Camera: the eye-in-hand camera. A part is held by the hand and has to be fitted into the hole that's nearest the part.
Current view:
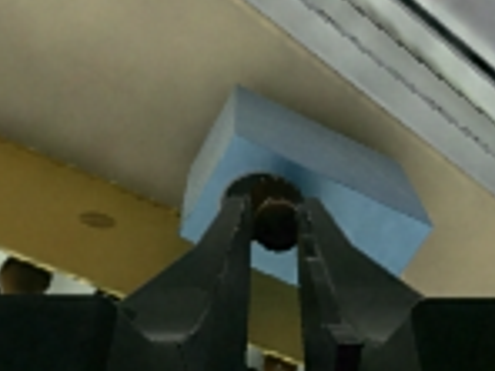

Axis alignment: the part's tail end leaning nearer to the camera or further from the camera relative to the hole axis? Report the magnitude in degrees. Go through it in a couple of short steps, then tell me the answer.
If it were straight, the part would be seen about 29° from end-on
It's seen about 11° from end-on
Its tail end leans 29 - 11 = 18° nearer to the camera, so its leading end points further from the camera
So: nearer, 18°

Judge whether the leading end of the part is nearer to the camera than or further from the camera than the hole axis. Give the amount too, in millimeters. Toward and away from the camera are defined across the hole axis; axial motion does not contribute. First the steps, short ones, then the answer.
Leading end at [273, 206], hole at [258, 207]
Gap along the axis ≈ 3.4 mm
Pushed straight in, it lands at [273, 200]
Its miss has a component of 6.8 px nearer to the camera
Scale that way ≈ 3.29 px/mm
Offset = 6.8 / 3.29 = 2.1 mm
So: nearer, 2.1 mm

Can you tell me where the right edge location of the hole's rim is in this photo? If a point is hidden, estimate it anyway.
[297, 205]

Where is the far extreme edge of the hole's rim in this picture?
[261, 241]

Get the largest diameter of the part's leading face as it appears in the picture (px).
60 px

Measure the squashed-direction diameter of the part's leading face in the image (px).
59 px

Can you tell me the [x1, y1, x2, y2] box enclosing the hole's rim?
[220, 173, 296, 240]

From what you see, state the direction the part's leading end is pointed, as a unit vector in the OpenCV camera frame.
[-0.04, -0.05, 1.00]

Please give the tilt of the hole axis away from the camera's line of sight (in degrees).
29°

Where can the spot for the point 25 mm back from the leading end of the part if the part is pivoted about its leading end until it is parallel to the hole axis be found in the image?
[278, 260]

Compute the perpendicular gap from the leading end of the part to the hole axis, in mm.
4.6 mm
